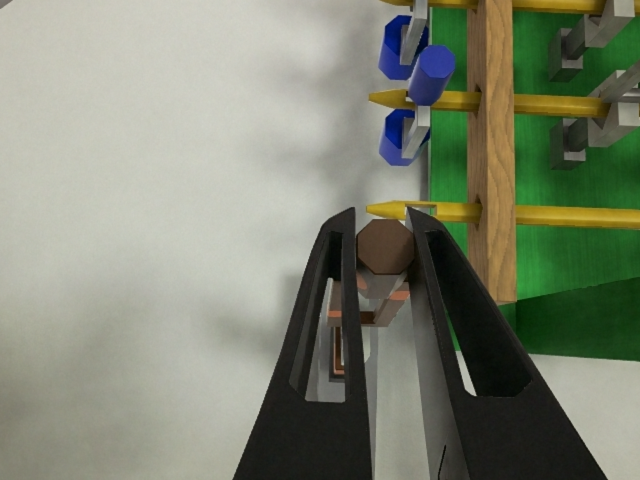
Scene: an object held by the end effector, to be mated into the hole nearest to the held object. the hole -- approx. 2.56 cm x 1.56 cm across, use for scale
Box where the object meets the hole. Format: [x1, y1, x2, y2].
[290, 280, 420, 410]
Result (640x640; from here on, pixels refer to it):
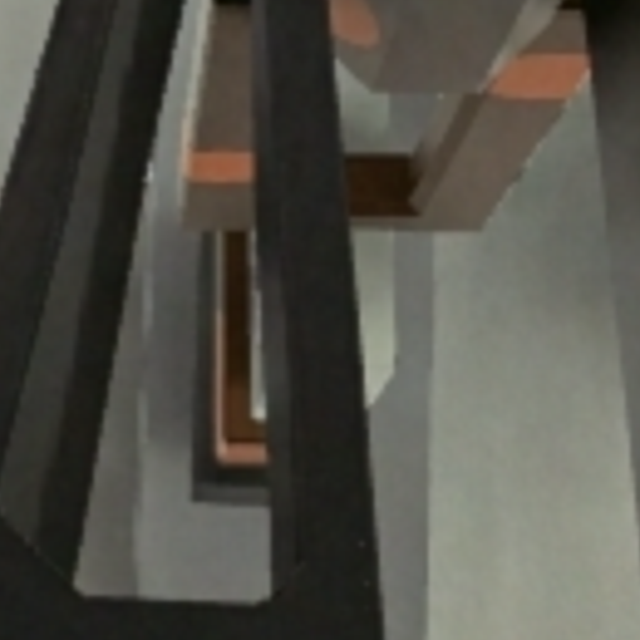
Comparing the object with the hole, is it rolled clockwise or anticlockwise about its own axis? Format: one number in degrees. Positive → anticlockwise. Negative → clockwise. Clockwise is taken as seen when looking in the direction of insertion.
2
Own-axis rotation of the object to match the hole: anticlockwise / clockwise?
Clockwise
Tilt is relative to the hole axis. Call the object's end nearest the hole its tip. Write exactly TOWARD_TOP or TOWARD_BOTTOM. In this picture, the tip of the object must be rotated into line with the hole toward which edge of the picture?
TOWARD_TOP
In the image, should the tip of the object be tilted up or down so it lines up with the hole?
up
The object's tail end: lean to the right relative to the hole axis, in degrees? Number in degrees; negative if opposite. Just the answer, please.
1
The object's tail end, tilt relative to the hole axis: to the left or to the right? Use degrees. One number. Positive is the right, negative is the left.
1
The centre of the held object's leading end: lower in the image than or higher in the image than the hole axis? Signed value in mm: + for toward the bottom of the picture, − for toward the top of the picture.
-2
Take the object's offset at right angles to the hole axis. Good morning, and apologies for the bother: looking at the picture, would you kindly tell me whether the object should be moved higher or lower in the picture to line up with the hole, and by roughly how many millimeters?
Lower, by 2 mm
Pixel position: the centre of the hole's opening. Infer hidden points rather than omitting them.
(282, 360)
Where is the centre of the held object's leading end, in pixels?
(273, 345)
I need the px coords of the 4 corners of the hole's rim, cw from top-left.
(201, 211), (374, 219), (365, 511), (189, 503)
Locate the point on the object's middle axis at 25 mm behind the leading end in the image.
(294, 293)
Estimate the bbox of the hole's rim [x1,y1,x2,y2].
[189, 211, 374, 511]
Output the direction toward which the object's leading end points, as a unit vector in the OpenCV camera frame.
[-0.02, 0.34, 0.94]
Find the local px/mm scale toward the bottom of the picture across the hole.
11.4
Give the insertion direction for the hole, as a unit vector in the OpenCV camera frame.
[-0.01, 0.17, 0.99]
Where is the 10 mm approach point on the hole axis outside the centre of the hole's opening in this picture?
(289, 362)
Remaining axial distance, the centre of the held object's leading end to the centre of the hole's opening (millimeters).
Unclear when looking along the axis: roughly 0 to 26 mm. A look from the side would settle it.
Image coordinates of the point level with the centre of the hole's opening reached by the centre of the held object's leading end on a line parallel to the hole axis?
(265, 342)
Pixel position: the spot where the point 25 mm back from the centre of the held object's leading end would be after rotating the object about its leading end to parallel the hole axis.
(292, 351)
